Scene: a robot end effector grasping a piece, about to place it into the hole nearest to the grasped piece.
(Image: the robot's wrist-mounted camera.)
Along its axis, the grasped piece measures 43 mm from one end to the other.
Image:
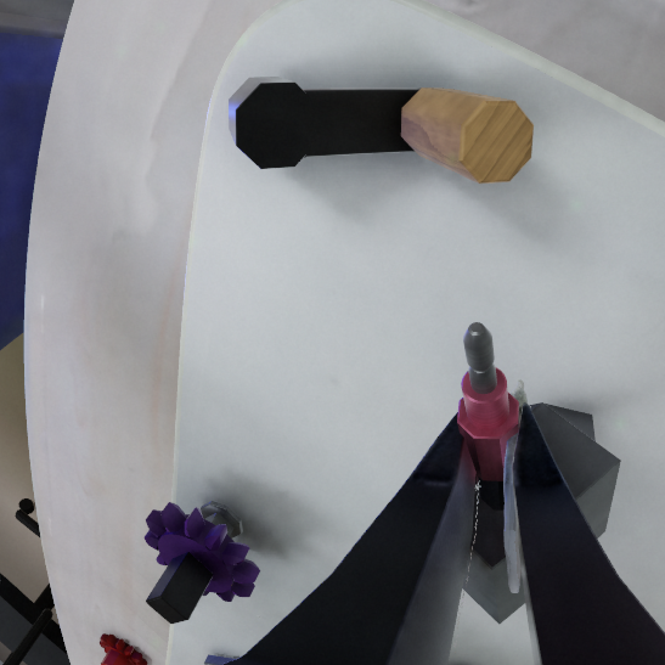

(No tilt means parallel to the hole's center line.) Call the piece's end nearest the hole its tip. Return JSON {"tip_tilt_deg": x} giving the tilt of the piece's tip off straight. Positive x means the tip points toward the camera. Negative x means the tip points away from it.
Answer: {"tip_tilt_deg": -11.2}
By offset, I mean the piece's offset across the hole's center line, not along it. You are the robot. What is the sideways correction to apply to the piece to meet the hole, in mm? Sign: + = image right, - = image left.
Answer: +2 mm
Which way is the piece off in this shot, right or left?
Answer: It's off to the left.
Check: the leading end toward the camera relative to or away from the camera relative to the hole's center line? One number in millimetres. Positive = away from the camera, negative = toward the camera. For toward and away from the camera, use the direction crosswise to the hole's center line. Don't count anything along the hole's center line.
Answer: 2
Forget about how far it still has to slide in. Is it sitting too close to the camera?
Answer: No
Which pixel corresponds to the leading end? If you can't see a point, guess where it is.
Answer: [495, 457]
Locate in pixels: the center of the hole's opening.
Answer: [507, 483]
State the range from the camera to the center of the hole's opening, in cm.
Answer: 11.9 cm
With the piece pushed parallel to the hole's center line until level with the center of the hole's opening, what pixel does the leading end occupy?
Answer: [496, 474]
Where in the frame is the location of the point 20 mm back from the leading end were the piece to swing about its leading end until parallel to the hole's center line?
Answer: [490, 390]
